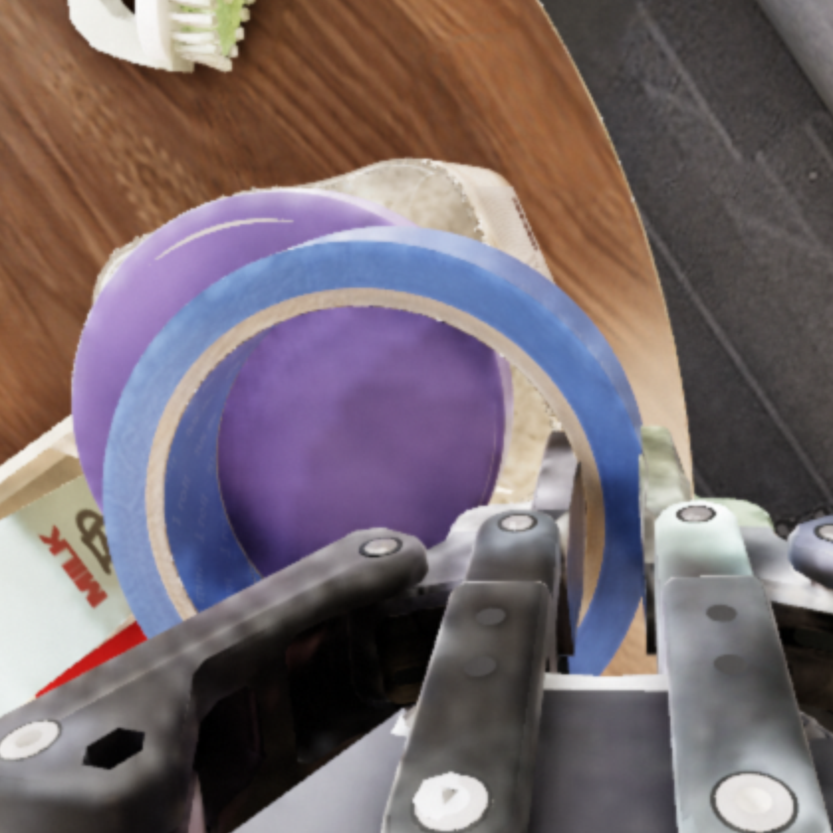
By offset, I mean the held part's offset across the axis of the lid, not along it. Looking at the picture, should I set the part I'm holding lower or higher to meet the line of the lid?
higher
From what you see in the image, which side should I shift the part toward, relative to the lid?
The left
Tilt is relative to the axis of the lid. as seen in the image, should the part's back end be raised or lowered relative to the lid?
it should be raised.
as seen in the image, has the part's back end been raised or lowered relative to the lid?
it's been lowered.
